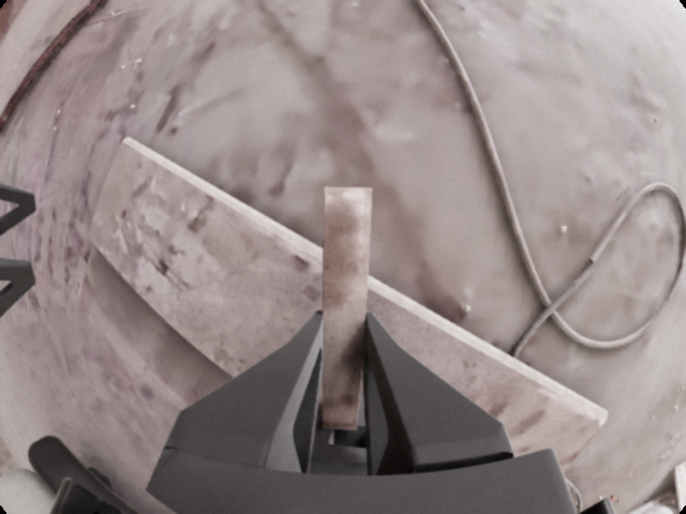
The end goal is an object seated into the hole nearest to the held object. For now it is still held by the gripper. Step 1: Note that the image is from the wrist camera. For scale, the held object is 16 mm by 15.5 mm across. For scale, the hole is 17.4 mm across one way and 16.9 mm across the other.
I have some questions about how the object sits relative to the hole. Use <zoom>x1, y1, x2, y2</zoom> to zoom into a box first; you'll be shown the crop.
<zoom>230, 310, 390, 470</zoom>
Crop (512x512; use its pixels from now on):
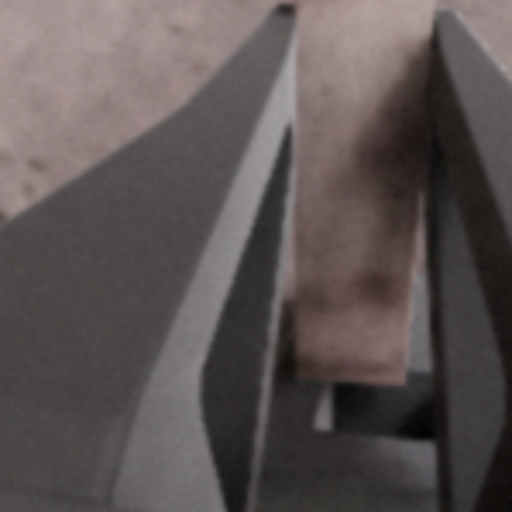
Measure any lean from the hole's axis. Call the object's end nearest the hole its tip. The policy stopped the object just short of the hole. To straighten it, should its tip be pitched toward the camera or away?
Its tip should be pitched toward the camera.
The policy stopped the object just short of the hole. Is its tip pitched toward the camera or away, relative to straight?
Its tip is pitched away from the camera.
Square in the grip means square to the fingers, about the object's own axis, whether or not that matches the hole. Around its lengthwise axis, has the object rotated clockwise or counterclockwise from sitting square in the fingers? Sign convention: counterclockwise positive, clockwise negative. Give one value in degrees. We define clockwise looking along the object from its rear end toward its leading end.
-2
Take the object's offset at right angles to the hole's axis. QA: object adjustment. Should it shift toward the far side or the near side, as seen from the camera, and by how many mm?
Near side, 10.0 mm
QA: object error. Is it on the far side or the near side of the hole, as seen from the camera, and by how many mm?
Far side, 10.0 mm
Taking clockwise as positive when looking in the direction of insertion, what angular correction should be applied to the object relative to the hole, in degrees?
6°
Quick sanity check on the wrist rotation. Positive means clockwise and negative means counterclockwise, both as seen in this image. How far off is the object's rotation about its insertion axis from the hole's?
-6°
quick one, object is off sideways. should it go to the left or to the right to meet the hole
to the right
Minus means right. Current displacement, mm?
4.9 mm
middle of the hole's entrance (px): [383, 400]
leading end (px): [352, 349]
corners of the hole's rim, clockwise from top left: [333, 361], [447, 373], [439, 442], [312, 428]
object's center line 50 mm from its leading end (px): [363, 69]
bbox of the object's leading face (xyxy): [294, 313, 406, 387]
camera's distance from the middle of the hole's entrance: 14.3 cm
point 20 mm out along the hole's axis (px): [390, 290]
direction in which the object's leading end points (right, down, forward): [-0.03, 0.97, 0.23]
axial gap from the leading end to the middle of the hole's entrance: 2.3 mm
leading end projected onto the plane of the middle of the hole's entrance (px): [352, 360]
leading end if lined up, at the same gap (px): [384, 389]
